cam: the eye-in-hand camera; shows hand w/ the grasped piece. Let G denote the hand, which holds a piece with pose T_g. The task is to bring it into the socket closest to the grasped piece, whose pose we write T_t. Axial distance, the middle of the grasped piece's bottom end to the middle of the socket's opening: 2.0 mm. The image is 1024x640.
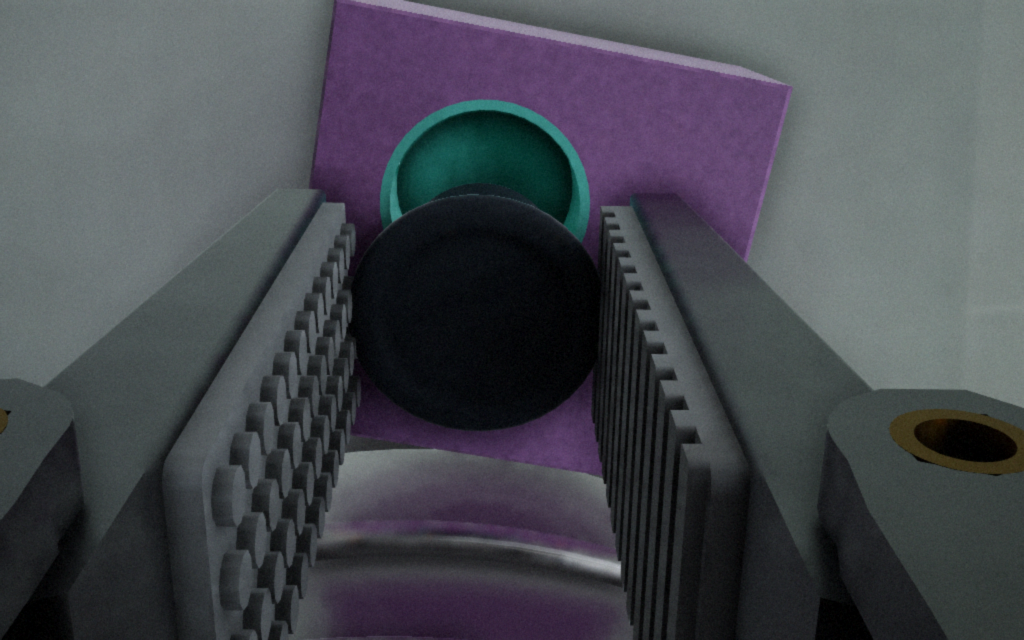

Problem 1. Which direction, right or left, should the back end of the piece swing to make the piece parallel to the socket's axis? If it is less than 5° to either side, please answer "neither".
neither

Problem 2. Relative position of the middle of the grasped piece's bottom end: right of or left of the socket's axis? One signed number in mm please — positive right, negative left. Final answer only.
0

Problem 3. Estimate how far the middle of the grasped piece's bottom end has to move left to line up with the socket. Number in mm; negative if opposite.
0

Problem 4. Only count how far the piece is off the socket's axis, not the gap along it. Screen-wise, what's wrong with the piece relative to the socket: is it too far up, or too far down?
It's too far down on the screen.

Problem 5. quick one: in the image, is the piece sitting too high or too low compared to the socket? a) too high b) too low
b

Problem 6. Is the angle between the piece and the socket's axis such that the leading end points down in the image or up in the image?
Up

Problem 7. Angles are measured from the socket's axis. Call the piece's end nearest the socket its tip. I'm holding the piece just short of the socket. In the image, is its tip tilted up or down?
Up

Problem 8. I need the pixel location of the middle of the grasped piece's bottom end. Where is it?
(481, 252)

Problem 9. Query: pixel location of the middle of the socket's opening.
(485, 205)

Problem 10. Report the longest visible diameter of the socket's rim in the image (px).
190 px

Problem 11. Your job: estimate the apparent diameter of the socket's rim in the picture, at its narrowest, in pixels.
186 px

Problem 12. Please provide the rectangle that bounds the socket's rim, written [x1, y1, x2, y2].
[390, 110, 579, 296]

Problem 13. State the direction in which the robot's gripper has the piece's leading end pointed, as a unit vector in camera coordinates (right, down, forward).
[0.00, -0.45, 0.89]

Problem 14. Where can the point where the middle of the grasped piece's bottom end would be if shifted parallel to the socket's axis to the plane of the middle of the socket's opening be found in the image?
(481, 247)
